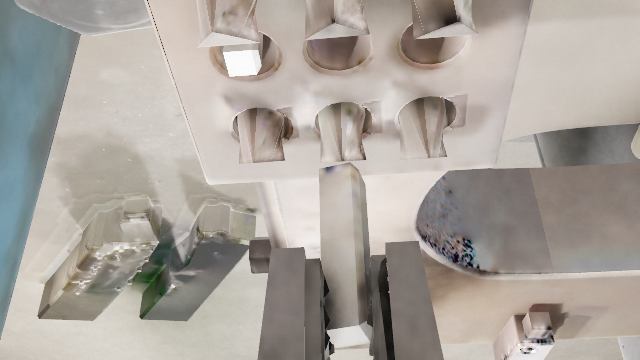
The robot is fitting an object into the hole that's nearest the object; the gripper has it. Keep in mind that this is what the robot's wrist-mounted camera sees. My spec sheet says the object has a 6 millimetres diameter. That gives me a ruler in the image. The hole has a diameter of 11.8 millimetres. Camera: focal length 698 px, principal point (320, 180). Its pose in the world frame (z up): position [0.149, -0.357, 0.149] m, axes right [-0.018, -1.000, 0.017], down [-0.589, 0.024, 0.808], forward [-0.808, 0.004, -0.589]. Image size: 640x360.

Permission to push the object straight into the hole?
Yes. It's lined up and straight, so guide it straight in.
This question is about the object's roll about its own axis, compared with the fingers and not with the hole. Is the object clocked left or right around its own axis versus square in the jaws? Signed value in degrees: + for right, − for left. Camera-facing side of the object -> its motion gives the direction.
-14
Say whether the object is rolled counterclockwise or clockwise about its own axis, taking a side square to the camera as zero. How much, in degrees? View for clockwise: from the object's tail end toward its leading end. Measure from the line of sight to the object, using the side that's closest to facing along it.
counterclockwise, 15°
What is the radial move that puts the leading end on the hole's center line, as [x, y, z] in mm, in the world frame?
[-0.1, -0.3, 0.0]
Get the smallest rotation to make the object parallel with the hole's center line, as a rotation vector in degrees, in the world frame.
[0, 0, 0]
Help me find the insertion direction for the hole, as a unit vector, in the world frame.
[0.00, 0.00, -1.00]
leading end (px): (343, 175)
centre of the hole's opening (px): (339, 50)
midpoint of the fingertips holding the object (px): (347, 282)
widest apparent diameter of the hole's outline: 66 px
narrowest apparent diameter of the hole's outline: 49 px
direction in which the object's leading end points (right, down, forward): [-0.02, -0.80, 0.59]
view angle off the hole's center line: 43°
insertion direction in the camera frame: [-0.02, -0.81, 0.59]
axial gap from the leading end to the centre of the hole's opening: 28.1 mm
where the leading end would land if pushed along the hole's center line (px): (337, 49)
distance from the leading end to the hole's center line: 0.3 mm
